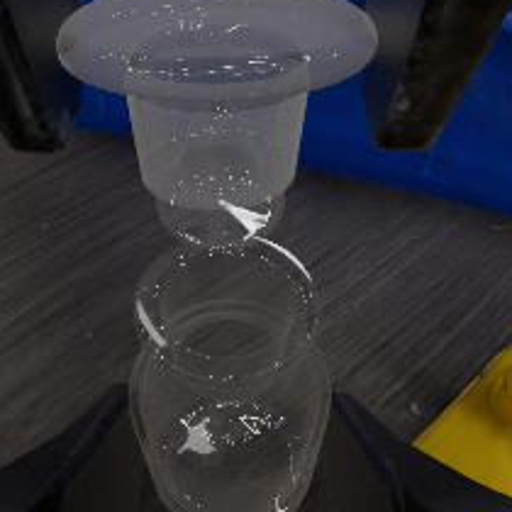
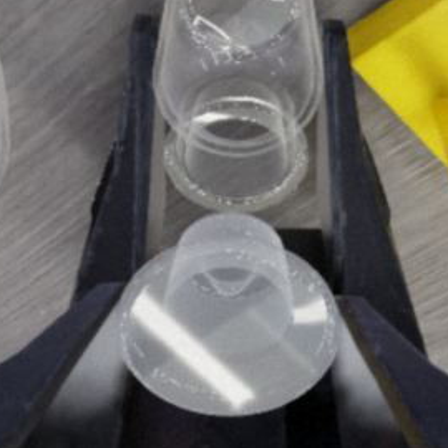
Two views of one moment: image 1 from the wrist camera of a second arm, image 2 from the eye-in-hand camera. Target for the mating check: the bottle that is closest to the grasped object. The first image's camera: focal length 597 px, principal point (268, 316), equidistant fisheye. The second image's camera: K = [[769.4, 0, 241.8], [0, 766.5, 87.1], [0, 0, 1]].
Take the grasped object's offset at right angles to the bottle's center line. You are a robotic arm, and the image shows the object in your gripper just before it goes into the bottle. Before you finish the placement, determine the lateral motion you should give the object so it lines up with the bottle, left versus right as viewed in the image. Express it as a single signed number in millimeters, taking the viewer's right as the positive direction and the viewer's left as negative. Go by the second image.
+0.7 mm
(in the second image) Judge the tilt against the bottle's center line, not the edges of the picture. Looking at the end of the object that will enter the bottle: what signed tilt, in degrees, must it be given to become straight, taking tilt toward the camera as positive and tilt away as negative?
9°
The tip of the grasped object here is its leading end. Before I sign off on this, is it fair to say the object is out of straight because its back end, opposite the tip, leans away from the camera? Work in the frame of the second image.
No
